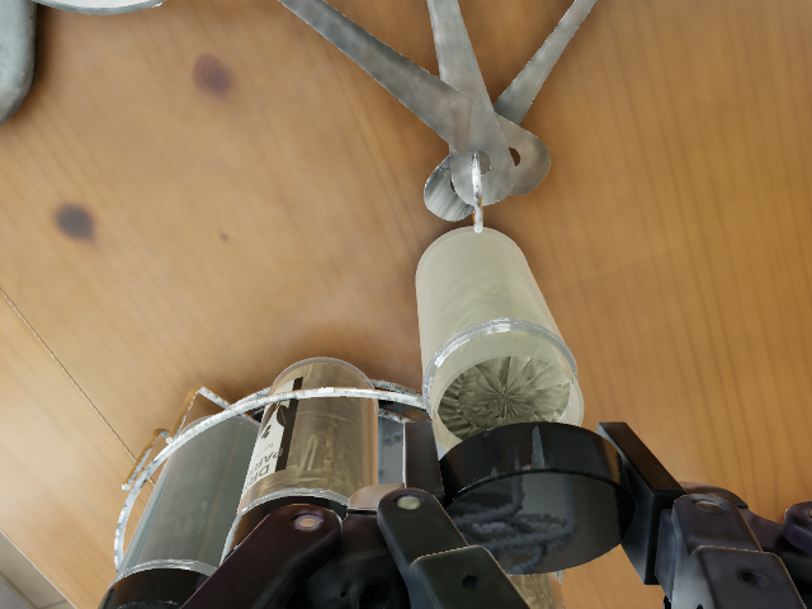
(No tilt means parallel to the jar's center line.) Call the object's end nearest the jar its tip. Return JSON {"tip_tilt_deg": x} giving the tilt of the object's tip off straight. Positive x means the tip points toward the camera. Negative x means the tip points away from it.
{"tip_tilt_deg": 14}

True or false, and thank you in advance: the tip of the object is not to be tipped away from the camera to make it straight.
False

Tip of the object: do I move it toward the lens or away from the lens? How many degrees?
Away from the lens, 14°

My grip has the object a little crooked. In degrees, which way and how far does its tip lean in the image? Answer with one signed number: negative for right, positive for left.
-4°

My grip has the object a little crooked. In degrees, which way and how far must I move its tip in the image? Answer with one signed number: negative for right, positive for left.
4°

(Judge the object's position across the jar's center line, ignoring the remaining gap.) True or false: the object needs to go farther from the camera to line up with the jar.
False
